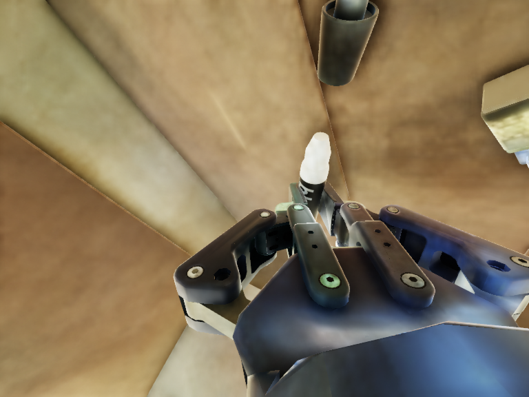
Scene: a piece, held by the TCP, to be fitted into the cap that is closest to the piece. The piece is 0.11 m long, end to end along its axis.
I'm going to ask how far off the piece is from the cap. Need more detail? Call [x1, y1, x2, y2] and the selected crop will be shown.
[230, 0, 430, 200]
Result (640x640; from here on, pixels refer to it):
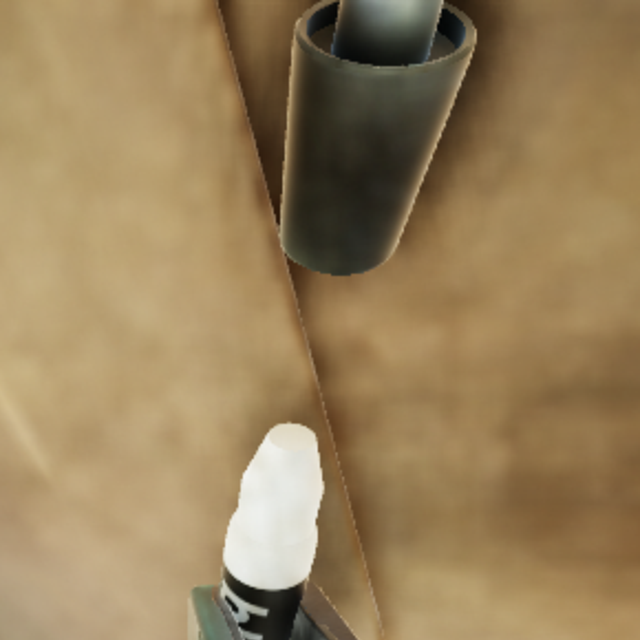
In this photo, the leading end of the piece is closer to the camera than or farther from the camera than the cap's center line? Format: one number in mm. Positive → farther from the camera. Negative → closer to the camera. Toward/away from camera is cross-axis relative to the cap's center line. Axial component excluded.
-2.9
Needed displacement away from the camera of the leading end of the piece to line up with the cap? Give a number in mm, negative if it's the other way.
+2.9
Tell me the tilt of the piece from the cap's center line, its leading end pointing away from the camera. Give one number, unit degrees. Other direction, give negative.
+10
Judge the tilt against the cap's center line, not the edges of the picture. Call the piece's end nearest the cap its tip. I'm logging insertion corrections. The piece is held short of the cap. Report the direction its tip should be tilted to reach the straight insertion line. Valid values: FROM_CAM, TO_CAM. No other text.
TO_CAM
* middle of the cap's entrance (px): (337, 239)
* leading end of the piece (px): (292, 437)
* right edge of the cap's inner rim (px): (393, 246)
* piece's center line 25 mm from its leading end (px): (270, 545)
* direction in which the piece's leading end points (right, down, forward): [-0.01, -0.64, -0.77]
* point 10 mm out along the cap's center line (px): (322, 305)
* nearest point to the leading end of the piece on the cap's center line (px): (294, 425)
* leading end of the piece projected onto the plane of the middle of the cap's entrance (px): (334, 252)
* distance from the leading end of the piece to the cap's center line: 2.9 mm
